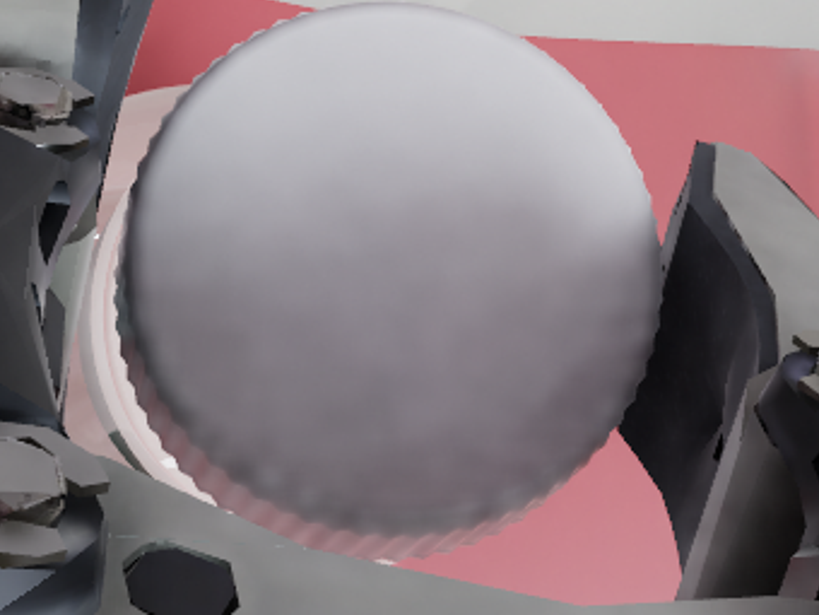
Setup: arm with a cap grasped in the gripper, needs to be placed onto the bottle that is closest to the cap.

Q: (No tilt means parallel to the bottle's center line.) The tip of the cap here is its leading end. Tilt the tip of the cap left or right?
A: Left

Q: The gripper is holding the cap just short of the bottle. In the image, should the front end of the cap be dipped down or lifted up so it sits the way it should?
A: up

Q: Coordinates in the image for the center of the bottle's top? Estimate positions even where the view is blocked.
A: (330, 308)

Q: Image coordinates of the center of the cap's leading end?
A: (376, 292)

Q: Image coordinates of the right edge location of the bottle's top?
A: (548, 310)

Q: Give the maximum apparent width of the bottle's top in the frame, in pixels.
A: 457

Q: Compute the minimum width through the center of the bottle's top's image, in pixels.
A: 437

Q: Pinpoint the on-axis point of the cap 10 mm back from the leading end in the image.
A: (393, 261)

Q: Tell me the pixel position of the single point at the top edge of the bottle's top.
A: (332, 84)

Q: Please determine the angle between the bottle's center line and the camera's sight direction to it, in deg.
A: 10

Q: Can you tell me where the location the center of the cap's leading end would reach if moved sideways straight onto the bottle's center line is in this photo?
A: (386, 293)

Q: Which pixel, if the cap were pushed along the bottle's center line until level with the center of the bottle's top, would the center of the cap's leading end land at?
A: (321, 307)

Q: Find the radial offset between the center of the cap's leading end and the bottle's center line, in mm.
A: 0.8
